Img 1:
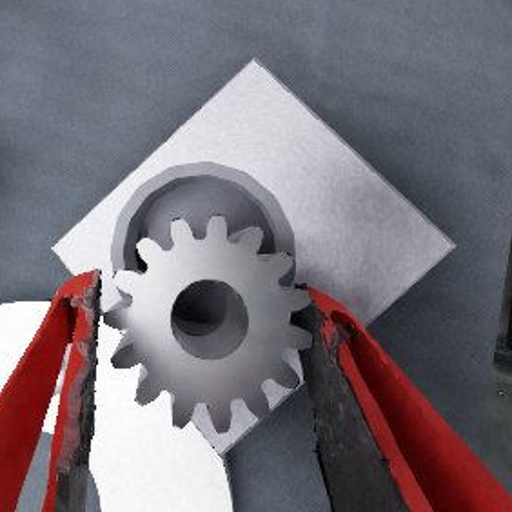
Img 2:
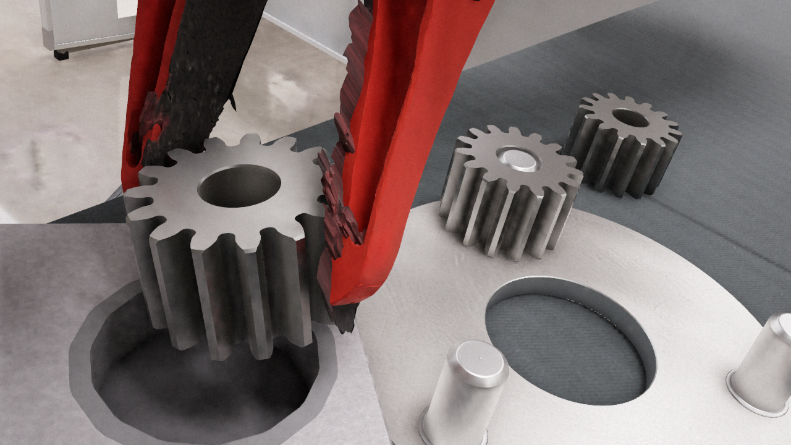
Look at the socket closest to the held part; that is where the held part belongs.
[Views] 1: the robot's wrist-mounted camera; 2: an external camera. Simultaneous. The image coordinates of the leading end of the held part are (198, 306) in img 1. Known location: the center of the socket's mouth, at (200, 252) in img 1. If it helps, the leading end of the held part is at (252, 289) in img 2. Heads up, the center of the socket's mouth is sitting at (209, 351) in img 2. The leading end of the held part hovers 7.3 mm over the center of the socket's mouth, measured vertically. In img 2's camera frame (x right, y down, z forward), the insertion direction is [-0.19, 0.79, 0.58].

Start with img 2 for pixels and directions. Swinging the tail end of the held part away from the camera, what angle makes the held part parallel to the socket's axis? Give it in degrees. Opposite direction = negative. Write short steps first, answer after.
If it were straight, the held part would be seen about 47° from end-on
It's seen about 51° from end-on
Its tail end leans 51 - 47 = 4° further from the camera, so its leading end points nearer to the camera
=> -4

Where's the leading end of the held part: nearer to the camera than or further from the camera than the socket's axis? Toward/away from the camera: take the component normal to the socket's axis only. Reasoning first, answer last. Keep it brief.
Leading end at (252, 289), socket at (209, 351)
Gap along the axis ≈ 7.3 mm
Pushed straight in, it lands at (250, 314)
Its miss has a component of 38.5 px further from the camera
Scale that way ≈ 3.51 px/mm
Offset = 38.5 / 3.51 = 11.0 mm
=> further

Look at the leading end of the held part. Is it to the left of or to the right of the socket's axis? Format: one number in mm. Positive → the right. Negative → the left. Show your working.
Leading end at (252, 289), socket at (209, 351)
Gap along the axis ≈ 7.3 mm
Pushed straight in, it lands at (250, 314)
Its miss has a component of 38.1 px to the right
Scale that way ≈ 4.93 px/mm
Offset = 38.1 / 4.93 = 7.7 mm
=> 7.7

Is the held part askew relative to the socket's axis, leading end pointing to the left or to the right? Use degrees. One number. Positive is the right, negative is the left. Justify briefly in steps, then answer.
Leading end at (252, 289)
20 mm back along its center line: (242, 209)
If it were straight, that would be at (260, 213)
The difference has a component of 18.0 px to the left
At about 5.28 px/mm, that's 18.0 / 5.28 = 3.4 mm
Its tail end leans asin(3.4 / 20) = 10° that way, so its leading end points to the right
=> 10
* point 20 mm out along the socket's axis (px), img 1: (193, 255)
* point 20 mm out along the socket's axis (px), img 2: (213, 276)
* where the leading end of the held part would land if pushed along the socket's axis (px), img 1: (200, 302)
